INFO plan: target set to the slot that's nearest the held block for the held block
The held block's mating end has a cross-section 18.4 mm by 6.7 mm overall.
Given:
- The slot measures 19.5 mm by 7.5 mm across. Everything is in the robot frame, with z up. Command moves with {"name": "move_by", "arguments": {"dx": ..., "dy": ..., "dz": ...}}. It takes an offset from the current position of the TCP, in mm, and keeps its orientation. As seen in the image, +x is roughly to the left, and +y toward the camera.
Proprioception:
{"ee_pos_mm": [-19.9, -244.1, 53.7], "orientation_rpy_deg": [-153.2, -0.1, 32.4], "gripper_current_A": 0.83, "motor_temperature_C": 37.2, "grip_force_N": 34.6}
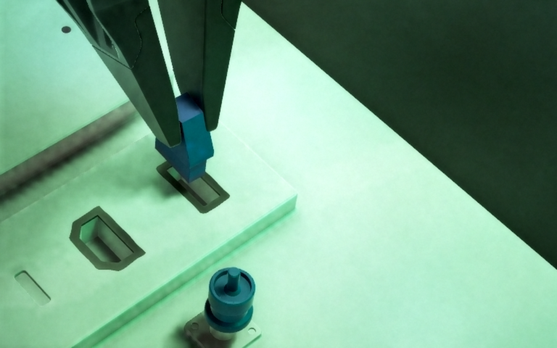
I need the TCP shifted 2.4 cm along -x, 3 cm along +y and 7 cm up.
{"name": "move_by", "arguments": {"dx": -24.0, "dy": 30.0, "dz": 70.0}}
